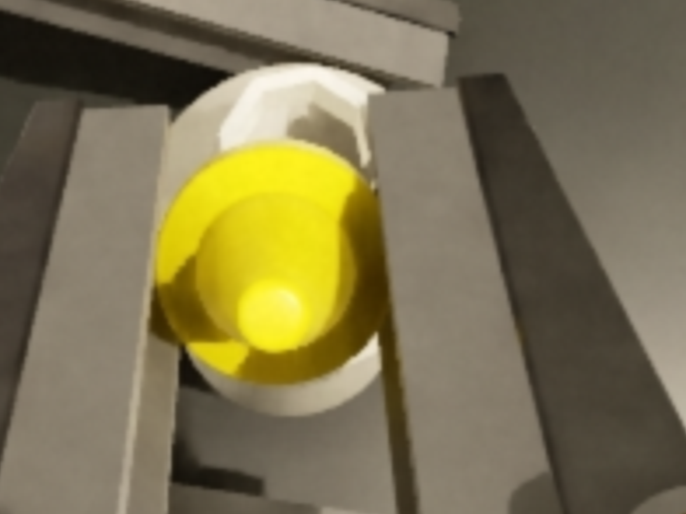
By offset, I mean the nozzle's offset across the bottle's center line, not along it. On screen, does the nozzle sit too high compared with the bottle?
No
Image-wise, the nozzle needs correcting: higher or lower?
Higher
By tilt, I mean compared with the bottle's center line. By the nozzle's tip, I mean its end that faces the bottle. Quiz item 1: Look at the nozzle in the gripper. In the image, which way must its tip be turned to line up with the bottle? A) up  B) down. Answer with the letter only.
B
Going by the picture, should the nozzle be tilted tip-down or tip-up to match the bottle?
tip-down
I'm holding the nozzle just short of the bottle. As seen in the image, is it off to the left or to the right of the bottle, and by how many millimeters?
To the left, 2.6 mm
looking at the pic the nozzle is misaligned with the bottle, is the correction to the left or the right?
to the right
